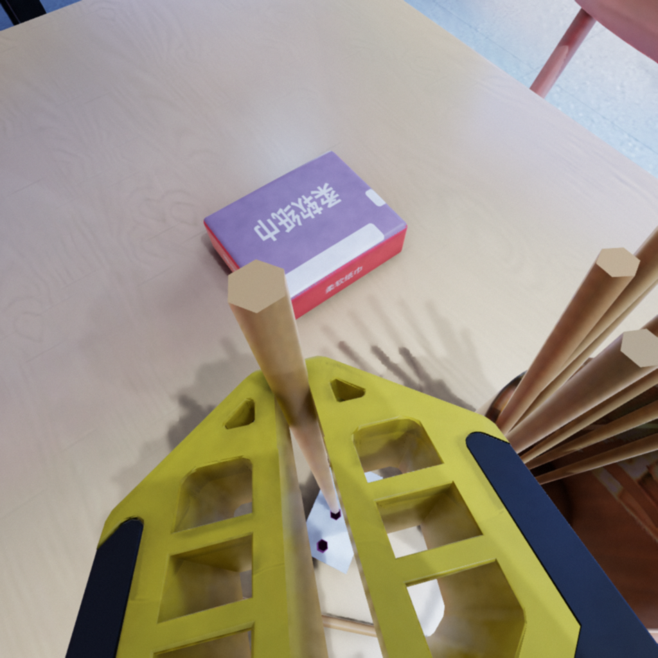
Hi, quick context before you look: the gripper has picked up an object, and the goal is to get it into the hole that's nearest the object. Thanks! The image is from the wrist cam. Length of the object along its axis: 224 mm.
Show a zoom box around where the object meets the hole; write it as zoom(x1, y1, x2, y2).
zoom(280, 460, 380, 560)
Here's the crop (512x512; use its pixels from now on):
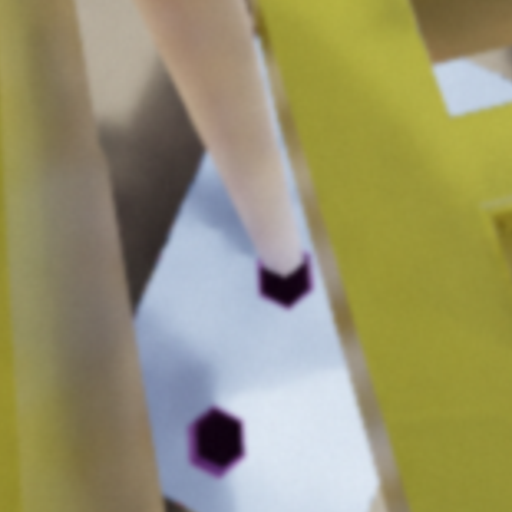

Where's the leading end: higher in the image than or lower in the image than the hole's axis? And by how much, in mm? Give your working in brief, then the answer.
Leading end at [283, 254], hole at [285, 275]
Gap along the axis ≈ 2.2 mm
Pushed straight in, it lands at [282, 254]
Its miss has a component of 20.3 px up in the image
Scale that way ≈ 9.72 px/mm
Offset = 20.3 / 9.72 = 2.1 mm
So: higher, 2.1 mm

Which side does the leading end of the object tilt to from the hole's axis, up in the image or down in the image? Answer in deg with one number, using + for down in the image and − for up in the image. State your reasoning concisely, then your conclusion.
Leading end at [283, 254]
50 mm back along its center line: [260, 188]
If it were straight, that would be at [285, 228]
The difference has a component of 39.8 px up in the image
At about 11.81 px/mm, that's 39.8 / 11.81 = 3.4 mm
Its top leans asin(3.4 / 50) = 4° that way, so its leading end points down in the image
So: 4

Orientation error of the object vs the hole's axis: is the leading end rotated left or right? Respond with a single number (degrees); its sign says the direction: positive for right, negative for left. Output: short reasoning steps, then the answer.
Leading end at [283, 254]
50 mm back along its center line: [260, 188]
If it were straight, that would be at [285, 228]
The difference has a component of 25.1 px left
At about 11.0 px/mm, that's 25.1 / 11.0 = 2.3 mm
Its top leans asin(2.3 / 50) = 3° that way, so its leading end points right
So: 3

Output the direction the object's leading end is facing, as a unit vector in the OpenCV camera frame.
[0.05, 0.48, 0.87]
